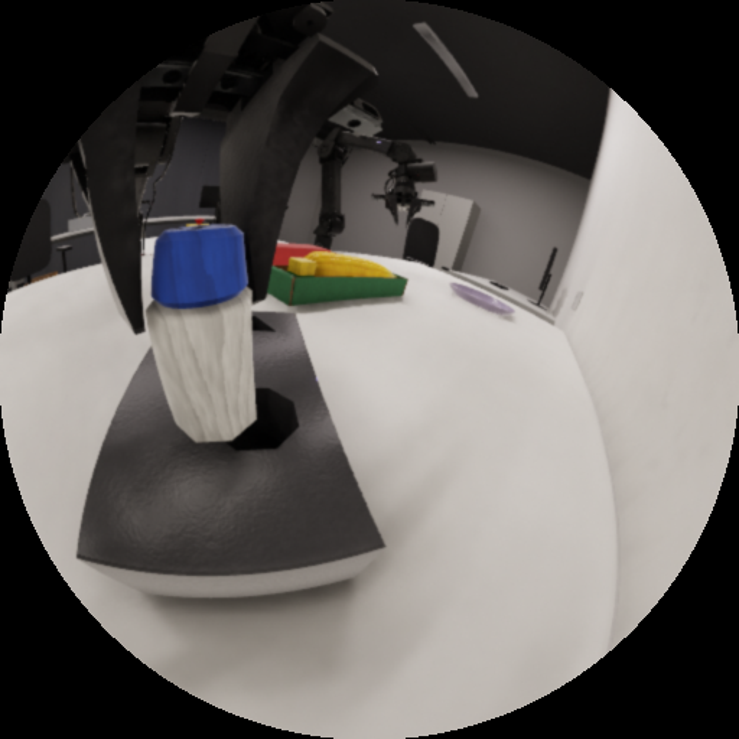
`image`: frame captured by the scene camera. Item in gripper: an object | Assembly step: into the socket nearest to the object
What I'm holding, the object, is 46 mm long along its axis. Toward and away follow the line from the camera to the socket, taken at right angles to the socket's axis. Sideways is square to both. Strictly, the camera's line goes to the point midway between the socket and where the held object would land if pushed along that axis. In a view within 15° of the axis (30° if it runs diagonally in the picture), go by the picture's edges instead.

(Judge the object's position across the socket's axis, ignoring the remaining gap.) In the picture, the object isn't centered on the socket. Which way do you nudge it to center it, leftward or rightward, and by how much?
Rightward, 11.0 mm
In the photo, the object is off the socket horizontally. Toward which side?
The left side
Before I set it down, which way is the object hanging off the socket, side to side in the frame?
Left
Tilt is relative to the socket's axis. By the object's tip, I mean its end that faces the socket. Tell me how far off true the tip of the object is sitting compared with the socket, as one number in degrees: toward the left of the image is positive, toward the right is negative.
-3°
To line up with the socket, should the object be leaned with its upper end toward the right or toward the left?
Its upper end should be leaned toward the right.
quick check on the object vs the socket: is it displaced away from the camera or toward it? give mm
toward the camera, 6.9 mm
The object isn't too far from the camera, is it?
No, it isn't.
